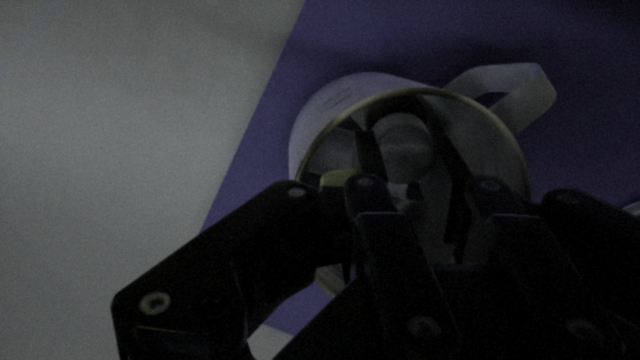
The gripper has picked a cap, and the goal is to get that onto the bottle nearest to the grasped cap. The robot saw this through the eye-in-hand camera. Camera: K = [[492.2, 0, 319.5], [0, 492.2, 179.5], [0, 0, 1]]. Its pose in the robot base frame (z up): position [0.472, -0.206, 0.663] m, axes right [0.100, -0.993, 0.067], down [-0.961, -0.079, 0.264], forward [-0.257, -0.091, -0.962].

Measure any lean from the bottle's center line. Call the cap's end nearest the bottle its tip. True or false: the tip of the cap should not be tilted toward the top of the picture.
True

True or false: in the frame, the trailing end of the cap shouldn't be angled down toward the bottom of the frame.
True

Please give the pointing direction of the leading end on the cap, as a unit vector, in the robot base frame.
[0.23, -0.03, -0.97]

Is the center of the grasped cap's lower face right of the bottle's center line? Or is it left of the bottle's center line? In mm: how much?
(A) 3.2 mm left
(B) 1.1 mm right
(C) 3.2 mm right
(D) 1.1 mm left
A

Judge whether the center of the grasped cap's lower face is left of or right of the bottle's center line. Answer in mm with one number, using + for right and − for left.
-3.2

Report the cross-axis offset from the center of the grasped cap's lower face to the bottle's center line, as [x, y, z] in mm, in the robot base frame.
[5.0, -2.7, 0.0]

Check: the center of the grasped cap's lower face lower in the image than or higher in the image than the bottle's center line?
lower

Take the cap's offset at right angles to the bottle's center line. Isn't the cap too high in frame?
No

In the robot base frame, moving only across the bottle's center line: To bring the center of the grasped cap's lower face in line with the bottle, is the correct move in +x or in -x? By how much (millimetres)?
+x, 5.0 mm

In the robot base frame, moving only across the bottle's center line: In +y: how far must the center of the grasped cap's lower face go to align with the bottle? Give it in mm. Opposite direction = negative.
-2.7
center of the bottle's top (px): (402, 123)
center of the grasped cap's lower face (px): (398, 140)
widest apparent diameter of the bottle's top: 45 px
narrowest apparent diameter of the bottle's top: 42 px
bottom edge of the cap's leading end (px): (395, 168)
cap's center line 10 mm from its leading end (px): (402, 152)
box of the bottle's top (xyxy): [380, 101, 423, 145]
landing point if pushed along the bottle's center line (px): (393, 136)
